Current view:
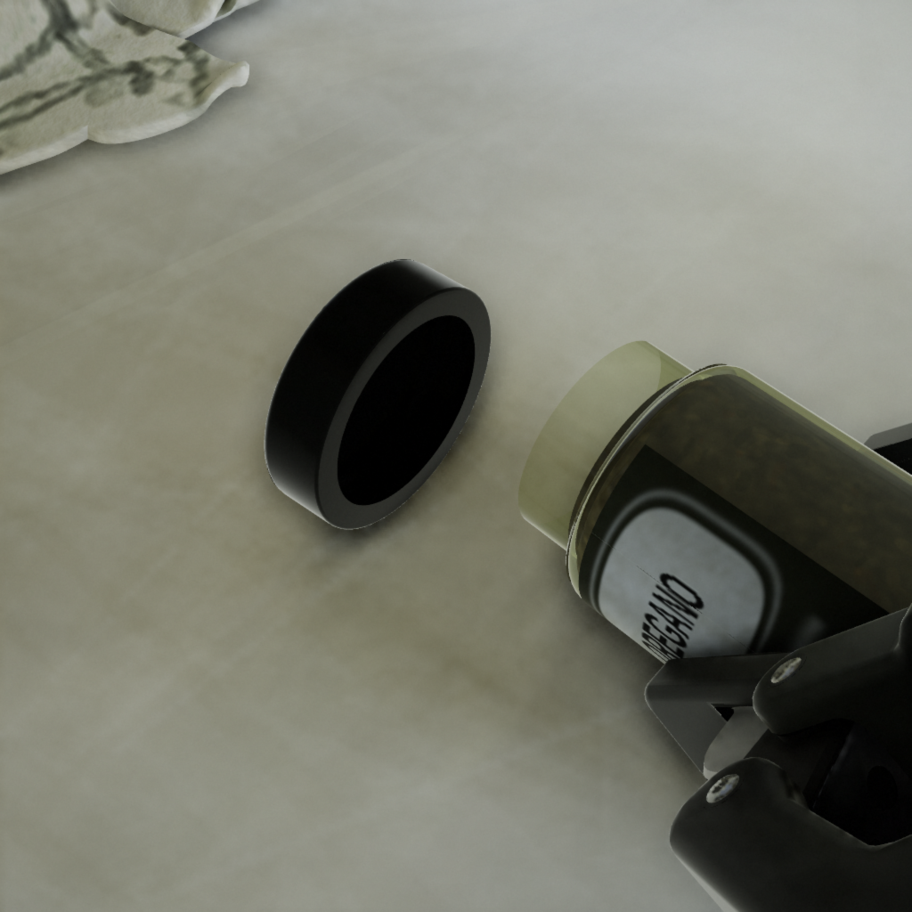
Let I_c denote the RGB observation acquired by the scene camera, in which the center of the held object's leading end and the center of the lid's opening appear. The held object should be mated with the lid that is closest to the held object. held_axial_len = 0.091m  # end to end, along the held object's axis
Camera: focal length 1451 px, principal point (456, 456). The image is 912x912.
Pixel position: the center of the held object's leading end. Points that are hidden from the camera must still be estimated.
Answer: (591, 434)
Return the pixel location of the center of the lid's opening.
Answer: (408, 412)
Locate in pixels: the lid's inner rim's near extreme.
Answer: (363, 388)
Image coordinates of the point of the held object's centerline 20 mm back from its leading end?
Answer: (690, 503)
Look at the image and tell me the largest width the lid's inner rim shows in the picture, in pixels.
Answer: 214
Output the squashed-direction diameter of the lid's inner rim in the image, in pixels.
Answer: 96
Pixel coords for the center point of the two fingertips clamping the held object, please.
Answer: (791, 612)
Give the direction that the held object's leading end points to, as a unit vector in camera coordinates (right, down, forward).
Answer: [-0.72, -0.54, 0.44]
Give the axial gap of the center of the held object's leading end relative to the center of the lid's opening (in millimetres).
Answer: 27
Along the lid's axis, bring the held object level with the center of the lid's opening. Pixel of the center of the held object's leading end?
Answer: (460, 359)
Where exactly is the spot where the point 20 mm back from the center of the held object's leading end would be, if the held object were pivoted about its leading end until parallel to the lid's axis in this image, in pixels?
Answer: (697, 495)
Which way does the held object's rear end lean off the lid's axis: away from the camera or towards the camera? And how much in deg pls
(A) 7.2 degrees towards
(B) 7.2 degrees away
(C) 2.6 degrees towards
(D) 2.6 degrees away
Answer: C
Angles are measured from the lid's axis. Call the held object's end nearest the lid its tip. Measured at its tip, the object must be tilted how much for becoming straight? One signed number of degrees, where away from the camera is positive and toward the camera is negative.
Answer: -2.6°
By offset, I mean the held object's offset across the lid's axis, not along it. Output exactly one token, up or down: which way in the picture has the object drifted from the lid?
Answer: up
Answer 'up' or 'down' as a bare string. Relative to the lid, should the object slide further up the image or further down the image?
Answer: down
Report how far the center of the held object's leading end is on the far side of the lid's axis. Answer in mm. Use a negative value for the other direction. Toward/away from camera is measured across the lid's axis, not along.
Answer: +7
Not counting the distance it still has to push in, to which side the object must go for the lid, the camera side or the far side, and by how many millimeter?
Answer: To the camera side, 7 mm.
